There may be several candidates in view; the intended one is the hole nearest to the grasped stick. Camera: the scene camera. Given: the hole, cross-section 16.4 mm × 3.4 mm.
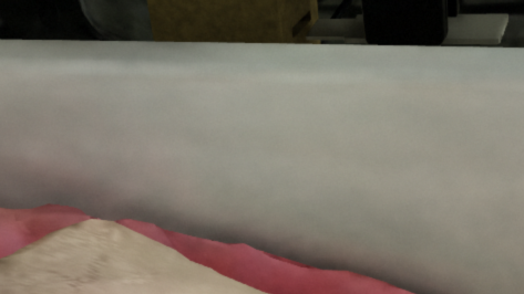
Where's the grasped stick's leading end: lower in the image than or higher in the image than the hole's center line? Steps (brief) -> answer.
Leading end at [311, 29], hole at [301, 23]
Gap along the axis ≈ 2.3 mm
Pushed straight in, it lands at [304, 29]
Its miss has a component of 5.2 px toward the bottom of the picture
Scale that way ≈ 3.36 px/mm
Offset = 5.2 / 3.36 = 1.5 mm
Answer: Lower

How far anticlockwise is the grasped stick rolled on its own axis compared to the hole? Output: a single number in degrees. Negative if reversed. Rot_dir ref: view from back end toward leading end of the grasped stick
+7

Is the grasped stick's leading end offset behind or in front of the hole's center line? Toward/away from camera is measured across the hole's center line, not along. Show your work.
Leading end at [311, 29], hole at [301, 23]
Gap along the axis ≈ 2.3 mm
Pushed straight in, it lands at [304, 29]
Its miss has a component of 2.8 px away from the viewer
Scale that way ≈ 1.16 px/mm
Offset = 2.8 / 1.16 = 2.4 mm
Answer: Behind
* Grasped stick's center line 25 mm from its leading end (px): [393, 29]
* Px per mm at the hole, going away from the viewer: 1.2
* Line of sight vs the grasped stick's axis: 70°
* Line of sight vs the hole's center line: 70°
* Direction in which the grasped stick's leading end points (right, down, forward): [-0.89, -0.08, 0.45]
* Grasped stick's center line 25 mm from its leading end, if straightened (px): [393, 29]
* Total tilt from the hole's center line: 0°
